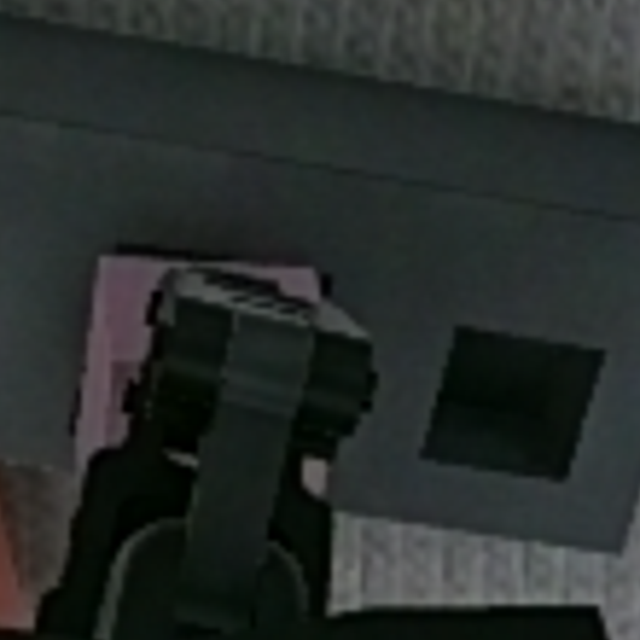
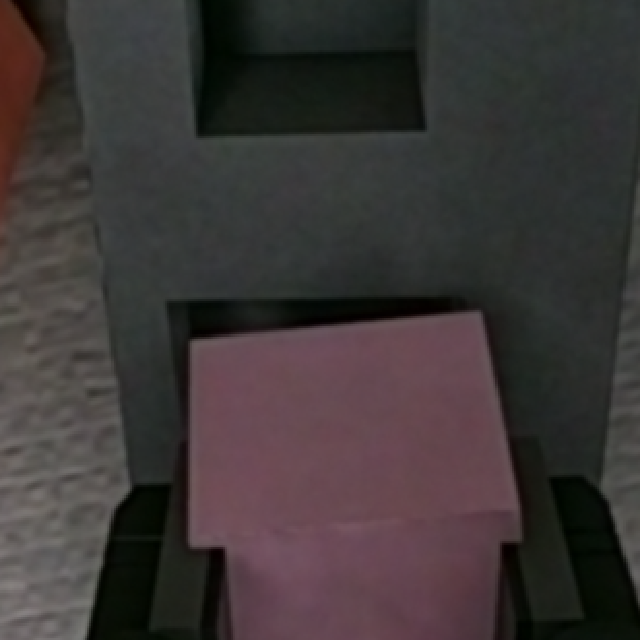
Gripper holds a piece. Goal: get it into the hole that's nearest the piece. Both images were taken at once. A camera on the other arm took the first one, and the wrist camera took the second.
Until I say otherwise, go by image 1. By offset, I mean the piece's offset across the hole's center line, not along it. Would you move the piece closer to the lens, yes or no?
No
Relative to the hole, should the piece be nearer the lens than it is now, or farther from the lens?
Farther
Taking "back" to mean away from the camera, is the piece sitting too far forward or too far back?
too far forward
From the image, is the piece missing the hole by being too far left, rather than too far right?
Yes
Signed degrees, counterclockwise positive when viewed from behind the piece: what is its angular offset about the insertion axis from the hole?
+6
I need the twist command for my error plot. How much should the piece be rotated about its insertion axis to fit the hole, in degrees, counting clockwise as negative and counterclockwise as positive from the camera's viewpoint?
-6°
